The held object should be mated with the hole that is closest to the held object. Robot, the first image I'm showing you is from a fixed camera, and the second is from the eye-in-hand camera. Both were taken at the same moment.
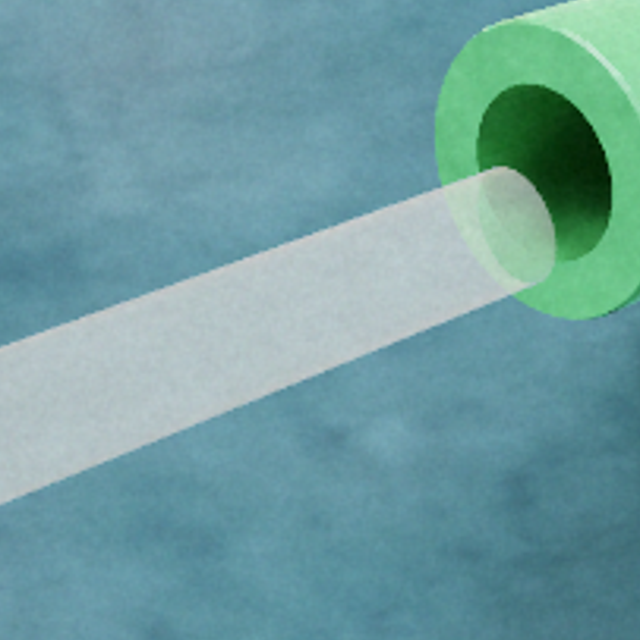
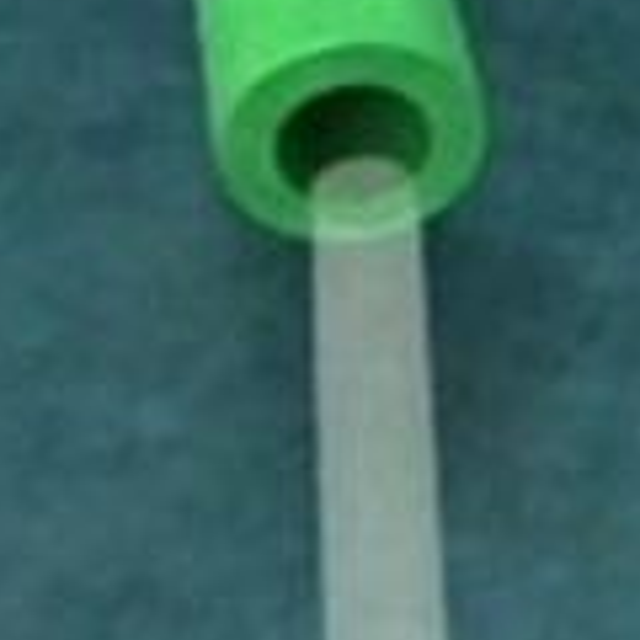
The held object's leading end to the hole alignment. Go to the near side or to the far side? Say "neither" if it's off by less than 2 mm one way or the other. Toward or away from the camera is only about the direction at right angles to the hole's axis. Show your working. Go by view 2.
View 2: leading end at [364, 193], hole at [353, 145]
View 1: leading end at [516, 225], hole at [543, 173]
Let g be the gap along the axis, d the offset away from view 2's camera, and s the offset to the right in view 2
s ≈ 0.2 mm
In view 2 it looks 5.2 mm out along the axis: 0.65 g + 0.76 d = 5.2
In view 1 it looks 3.5 mm across the axis (down is positive): 0.78 d + 0.62 s = 3.5
Solving: g = 2.9 mm, d = 4.3 mm
Answer: near side
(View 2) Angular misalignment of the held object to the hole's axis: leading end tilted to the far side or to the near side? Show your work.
If it were straight, the held object would be seen about 42° from end-on
It's seen about 47° from end-on
Its back end leans 47 - 42 = 5° to the far side, so its leading end points to the near side
Answer: near side
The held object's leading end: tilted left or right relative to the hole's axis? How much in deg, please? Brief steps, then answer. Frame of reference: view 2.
Leading end at [364, 193]
30 mm back along its center line: [375, 420]
If it were straight, that would be at [406, 397]
The difference has a component of 35.1 px left
At about 10.56 px/mm, that's 35.1 / 10.56 = 3.3 mm
Its back end leans asin(3.3 / 30) = 6° that way, so its leading end points right
Answer: right, 6 degrees
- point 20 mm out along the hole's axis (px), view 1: [376, 235]
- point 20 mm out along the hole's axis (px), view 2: [379, 274]
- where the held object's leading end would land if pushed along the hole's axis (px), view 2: [361, 175]
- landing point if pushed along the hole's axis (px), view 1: [538, 216]
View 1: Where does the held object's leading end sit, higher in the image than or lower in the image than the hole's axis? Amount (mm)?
lower, 3.5 mm
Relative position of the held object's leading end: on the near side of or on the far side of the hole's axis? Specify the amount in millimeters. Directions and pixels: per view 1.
far side, 2.6 mm
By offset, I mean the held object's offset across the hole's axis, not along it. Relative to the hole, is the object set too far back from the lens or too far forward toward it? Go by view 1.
Too far back from the lens, 2.6 mm.
